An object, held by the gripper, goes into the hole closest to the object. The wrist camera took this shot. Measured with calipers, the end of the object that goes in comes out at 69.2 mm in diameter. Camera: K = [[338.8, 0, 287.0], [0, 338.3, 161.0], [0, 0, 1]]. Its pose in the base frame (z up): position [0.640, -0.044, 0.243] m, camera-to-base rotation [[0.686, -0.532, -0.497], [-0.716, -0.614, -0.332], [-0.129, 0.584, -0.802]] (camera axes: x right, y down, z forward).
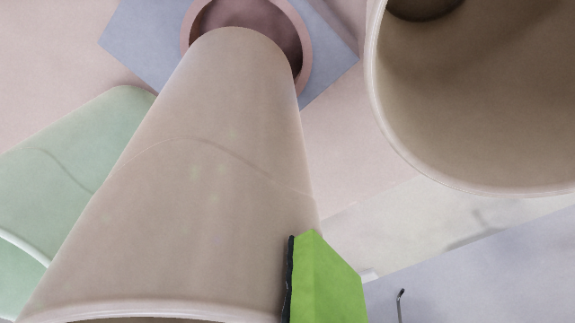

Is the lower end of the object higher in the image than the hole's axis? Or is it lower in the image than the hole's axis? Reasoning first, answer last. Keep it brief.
Leading end at (238,78), hole at (245,56)
Gap along the axis ≈ 7.4 mm
Pushed straight in, it lands at (241,74)
Its miss has a component of 18.3 px toward the bottom of the picture
Scale that way ≈ 1.57 px/mm
Offset = 18.3 / 1.57 = 11.7 mm
=> Lower
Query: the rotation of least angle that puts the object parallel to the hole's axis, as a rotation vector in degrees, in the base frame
[-11, 0, 0]
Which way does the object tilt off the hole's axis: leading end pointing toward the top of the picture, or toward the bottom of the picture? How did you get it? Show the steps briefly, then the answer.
Leading end at (238,78)
50 mm back along its center line: (229,129)
If it were straight, that would be at (213,117)
The difference has a component of 12.0 px toward the bottom of the picture
At about 1.74 px/mm, that's 12.0 / 1.74 = 6.9 mm
Its tail end leans asin(6.9 / 50) = 8° that way, so its leading end points toward the top of the picture
=> Up
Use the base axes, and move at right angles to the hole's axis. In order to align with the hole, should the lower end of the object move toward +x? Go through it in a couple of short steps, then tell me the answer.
Move to the right ≈ 3.4 mm, along [0.69, -0.72, 0.00]
Move toward the bottom of the picture ≈ -11.7 mm, along [-0.72, -0.69, 0.00]
x: 3.4 × 0.69 + -11.7 × -0.72 = 10.8 mm
=> Yes
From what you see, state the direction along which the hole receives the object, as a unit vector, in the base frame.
[0.00, 0.00, -1.00]
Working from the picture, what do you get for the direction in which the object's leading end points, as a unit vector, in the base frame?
[0.01, 0.19, -0.98]
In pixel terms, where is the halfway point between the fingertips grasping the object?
(308,269)
